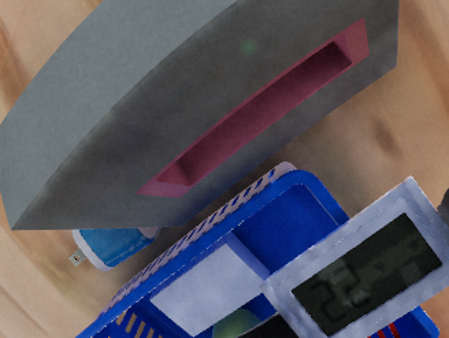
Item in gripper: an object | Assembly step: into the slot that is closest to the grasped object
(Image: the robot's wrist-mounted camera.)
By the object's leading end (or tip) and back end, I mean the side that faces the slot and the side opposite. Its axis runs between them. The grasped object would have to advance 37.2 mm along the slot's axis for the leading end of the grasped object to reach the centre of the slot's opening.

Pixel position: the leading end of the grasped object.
(333, 231)
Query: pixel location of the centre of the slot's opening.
(255, 117)
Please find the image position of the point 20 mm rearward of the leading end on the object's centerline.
(372, 282)
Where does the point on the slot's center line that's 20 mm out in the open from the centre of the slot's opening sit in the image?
(294, 175)
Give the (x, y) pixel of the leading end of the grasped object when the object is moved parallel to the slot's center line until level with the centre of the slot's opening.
(269, 136)
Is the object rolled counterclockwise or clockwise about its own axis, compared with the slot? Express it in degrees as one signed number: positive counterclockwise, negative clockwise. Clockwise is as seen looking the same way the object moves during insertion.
7
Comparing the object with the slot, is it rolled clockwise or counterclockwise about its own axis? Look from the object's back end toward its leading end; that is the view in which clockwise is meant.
Counterclockwise
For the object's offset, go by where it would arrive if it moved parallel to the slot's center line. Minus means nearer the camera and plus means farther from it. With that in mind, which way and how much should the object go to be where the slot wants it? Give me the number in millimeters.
-19.2 mm
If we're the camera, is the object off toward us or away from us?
away from us
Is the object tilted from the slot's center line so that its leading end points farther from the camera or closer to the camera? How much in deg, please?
5° closer
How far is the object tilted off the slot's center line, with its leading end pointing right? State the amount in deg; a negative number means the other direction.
-1
